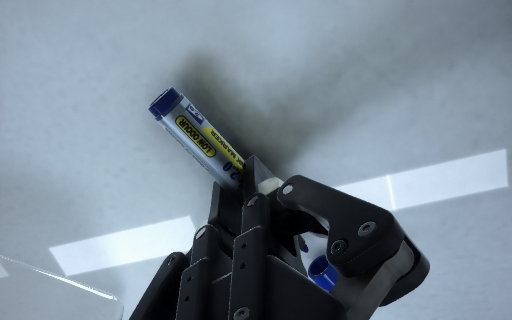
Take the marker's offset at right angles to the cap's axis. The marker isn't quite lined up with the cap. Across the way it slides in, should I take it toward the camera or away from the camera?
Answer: toward
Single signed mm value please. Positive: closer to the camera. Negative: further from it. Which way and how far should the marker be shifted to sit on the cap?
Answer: 2.4
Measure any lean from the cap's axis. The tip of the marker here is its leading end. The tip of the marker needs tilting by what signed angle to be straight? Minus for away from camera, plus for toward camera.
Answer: +4°
